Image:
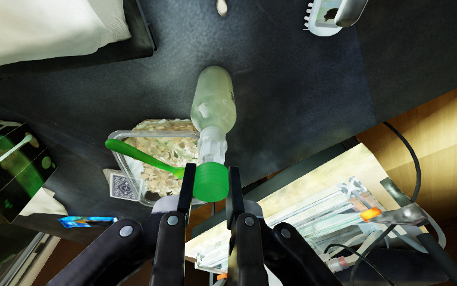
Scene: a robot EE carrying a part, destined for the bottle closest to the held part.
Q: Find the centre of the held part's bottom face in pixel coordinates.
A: (211, 171)
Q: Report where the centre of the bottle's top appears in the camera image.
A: (211, 161)
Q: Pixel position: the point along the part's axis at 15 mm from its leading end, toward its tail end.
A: (210, 189)
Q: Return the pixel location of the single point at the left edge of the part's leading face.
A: (194, 171)
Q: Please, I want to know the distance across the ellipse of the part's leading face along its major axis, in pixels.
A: 34 px
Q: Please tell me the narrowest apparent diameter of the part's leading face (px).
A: 22 px
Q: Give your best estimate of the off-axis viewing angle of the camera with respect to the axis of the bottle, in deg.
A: 46 deg
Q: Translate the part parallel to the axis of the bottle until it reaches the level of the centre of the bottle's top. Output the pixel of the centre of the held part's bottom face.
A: (211, 163)
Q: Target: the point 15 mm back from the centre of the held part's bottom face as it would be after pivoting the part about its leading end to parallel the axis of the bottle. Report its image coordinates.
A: (210, 189)
